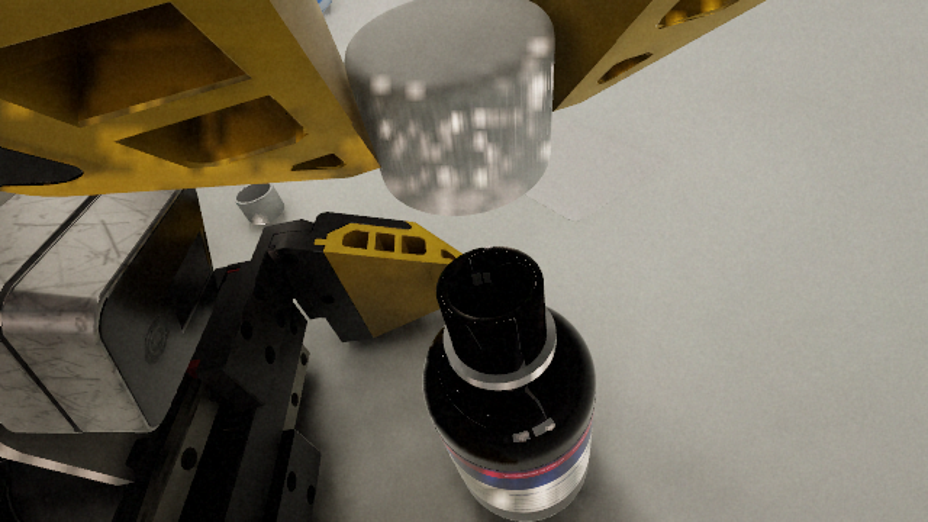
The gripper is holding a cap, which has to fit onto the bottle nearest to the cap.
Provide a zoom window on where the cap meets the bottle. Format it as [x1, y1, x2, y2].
[210, 30, 660, 480]
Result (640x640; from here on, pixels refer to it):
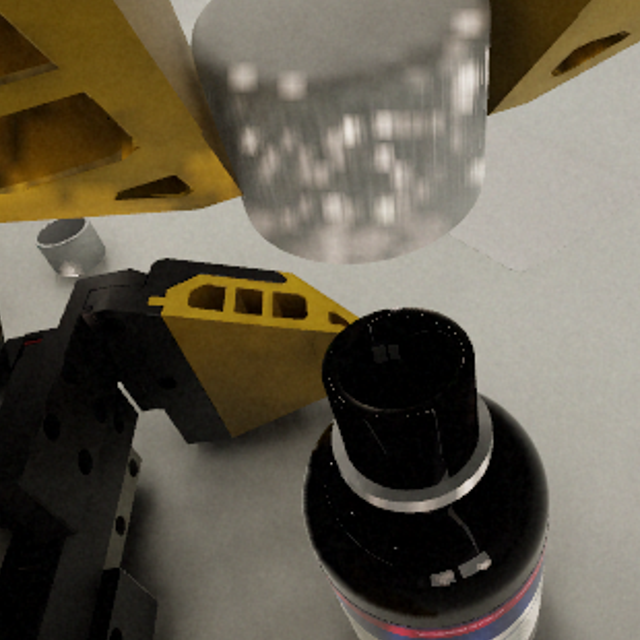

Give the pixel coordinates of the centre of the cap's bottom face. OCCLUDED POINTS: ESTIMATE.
[361, 178]

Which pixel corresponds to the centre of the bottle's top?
[396, 360]

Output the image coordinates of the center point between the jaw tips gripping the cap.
[344, 114]

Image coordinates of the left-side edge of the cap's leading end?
[244, 199]

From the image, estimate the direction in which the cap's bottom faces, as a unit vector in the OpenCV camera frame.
[0.12, 0.61, 0.78]

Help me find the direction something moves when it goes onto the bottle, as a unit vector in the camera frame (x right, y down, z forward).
[0.17, 0.70, 0.69]

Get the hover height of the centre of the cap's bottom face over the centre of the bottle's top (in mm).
30.9 mm

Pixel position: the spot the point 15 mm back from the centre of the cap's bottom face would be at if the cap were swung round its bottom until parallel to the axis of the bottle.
[335, 43]

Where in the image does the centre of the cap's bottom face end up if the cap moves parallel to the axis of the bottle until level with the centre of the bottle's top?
[397, 357]

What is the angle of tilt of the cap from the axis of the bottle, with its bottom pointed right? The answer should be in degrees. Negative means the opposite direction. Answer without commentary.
-2

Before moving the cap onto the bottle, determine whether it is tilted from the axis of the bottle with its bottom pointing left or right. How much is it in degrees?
Left, 2 deg

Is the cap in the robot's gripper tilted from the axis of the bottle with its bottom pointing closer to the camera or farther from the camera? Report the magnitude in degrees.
Farther, 7 deg

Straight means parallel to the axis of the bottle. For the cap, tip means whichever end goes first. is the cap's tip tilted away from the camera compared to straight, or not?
yes
